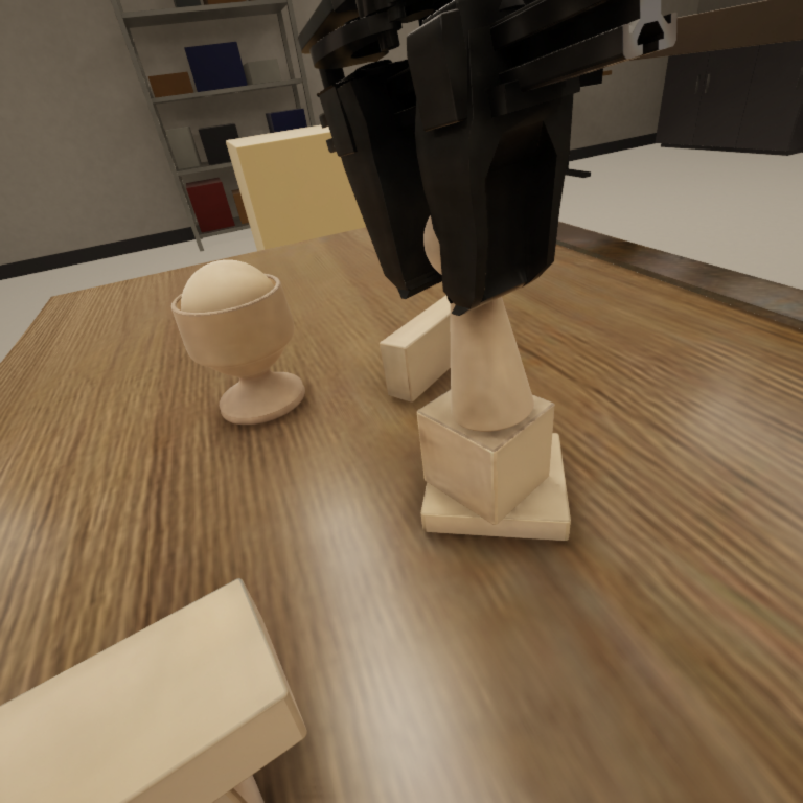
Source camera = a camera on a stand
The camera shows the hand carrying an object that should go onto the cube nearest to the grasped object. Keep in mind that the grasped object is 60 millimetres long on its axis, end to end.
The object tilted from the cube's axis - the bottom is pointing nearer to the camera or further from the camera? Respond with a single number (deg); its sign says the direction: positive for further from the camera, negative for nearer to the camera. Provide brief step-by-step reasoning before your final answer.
If it were straight, the object would be seen about 55° from end-on
It's seen about 56° from end-on
Its top leans 56 - 55 = 1° further from the camera, so its bottom points nearer to the camera
Answer: -1

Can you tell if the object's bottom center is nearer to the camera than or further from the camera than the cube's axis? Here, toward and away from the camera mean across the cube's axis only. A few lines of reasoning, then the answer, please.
Bottom at (491, 407), cube at (484, 407)
Gap along the axis ≈ 1.7 mm
Pushed straight on, it lands at (492, 412)
Its miss has a component of 5.1 px nearer to the camera
Scale that way ≈ 1.92 px/mm
Offset = 5.1 / 1.92 = 2.7 mm
Answer: nearer

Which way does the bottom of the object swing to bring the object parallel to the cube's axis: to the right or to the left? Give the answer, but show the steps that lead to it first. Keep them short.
Bottom at (491, 407)
30 mm back along its center line: (477, 314)
If it were straight, that would be at (490, 314)
The difference has a component of 12.7 px to the left
At about 3.85 px/mm, that's 12.7 / 3.85 = 3.3 mm
Its top leans asin(3.3 / 30) = 6° that way, so its bottom points to the right
Answer: left

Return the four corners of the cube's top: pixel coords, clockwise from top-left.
(414, 411), (476, 371), (556, 403), (494, 452)

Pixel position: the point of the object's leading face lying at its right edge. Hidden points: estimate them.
(534, 402)

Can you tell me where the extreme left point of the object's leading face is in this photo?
(451, 411)

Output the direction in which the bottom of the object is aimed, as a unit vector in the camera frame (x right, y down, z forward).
[0.23, 0.82, 0.52]

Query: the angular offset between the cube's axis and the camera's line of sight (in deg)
55

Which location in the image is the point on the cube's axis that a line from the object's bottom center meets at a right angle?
(484, 402)
